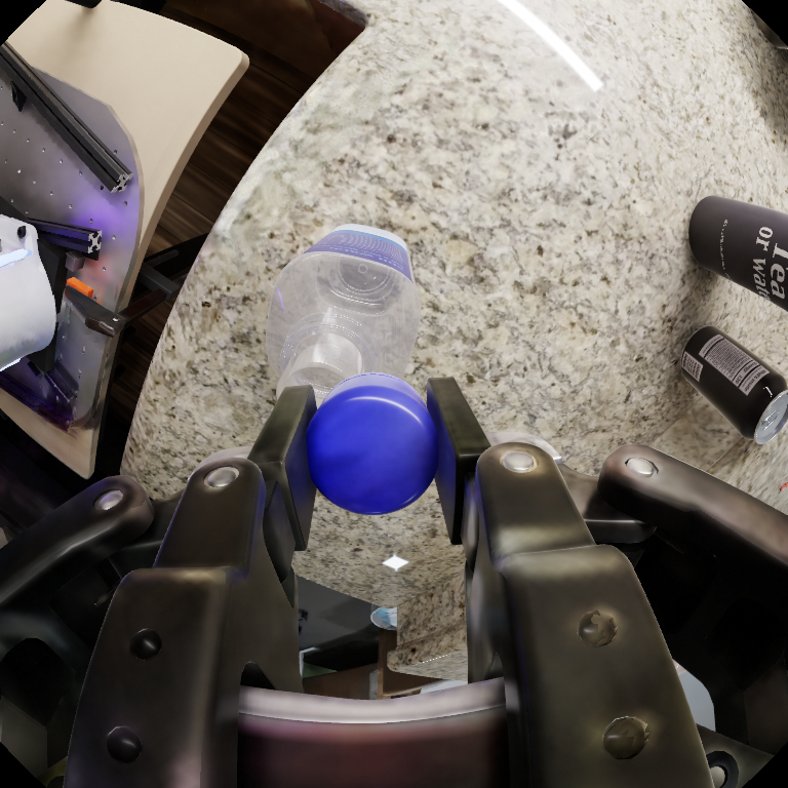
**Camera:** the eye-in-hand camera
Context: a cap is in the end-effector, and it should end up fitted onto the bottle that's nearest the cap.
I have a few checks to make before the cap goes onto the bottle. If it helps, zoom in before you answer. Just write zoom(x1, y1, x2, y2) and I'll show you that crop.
zoom(220, 160, 570, 510)
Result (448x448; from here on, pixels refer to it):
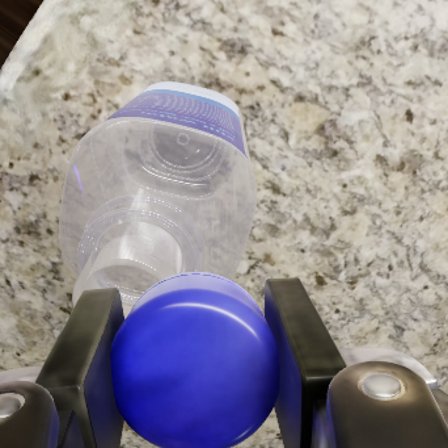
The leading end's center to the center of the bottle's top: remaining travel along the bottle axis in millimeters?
10 mm
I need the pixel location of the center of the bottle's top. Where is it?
[124, 306]
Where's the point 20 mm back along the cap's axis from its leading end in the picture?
[194, 375]
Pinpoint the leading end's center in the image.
[196, 343]
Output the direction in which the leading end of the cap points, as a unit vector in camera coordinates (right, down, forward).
[-0.04, -0.18, 0.98]
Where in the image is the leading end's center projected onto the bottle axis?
[116, 334]
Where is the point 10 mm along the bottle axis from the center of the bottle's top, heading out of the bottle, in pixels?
[116, 332]
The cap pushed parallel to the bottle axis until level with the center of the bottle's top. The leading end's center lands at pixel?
[198, 315]
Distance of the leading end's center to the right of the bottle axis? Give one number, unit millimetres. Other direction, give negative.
17
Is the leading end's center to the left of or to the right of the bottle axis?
Right
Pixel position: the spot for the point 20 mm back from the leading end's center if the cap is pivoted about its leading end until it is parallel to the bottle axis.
[191, 412]
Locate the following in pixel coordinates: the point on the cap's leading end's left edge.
[125, 328]
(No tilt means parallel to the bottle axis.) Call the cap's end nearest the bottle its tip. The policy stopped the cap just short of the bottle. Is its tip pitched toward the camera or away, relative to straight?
Its tip is pitched away from the camera.
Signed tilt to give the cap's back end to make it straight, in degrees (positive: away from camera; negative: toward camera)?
+22°
